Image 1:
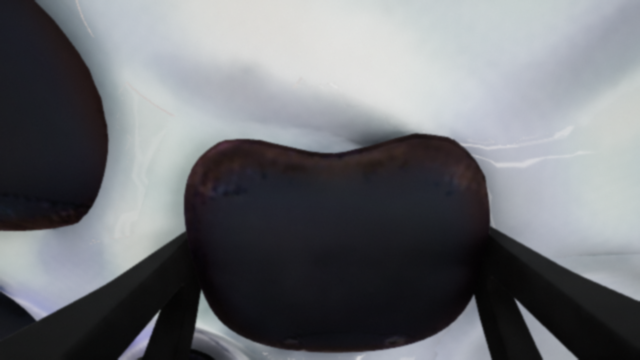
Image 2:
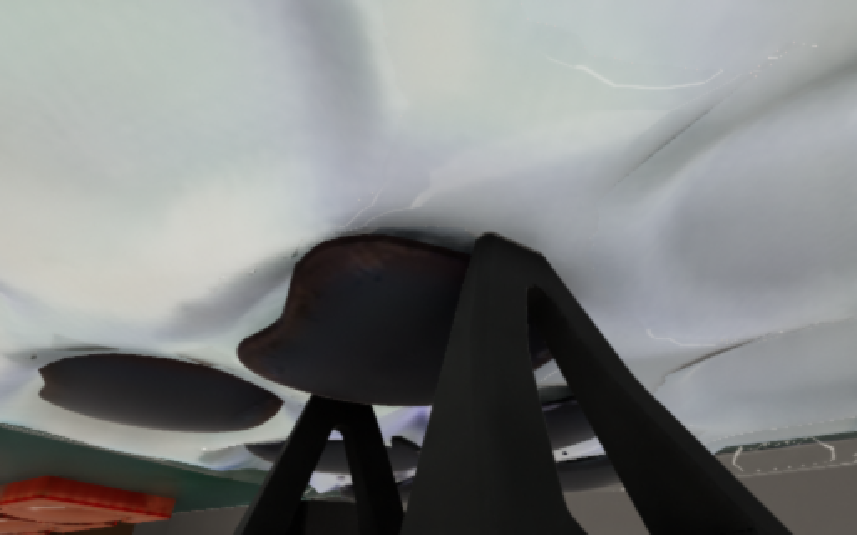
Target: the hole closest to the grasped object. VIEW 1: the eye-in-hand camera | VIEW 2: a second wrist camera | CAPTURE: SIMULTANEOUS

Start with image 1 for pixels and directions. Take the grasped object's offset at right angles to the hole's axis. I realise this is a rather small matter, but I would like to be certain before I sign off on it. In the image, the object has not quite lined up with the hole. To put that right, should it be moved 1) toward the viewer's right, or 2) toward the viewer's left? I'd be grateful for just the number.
2

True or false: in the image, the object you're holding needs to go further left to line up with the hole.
True

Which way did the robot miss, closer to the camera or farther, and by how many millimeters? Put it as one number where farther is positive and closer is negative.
-8.2 mm

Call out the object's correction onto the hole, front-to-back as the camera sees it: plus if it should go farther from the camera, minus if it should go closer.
+8.2 mm
